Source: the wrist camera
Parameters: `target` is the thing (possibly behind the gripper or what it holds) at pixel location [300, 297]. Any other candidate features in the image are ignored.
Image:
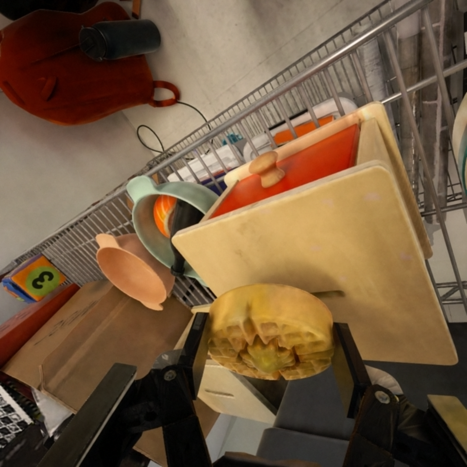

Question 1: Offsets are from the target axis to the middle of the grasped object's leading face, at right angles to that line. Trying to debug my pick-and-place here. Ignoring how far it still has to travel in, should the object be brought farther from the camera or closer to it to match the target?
Farther

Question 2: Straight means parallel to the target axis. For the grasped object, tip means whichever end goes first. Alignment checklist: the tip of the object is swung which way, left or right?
left

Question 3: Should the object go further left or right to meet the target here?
right
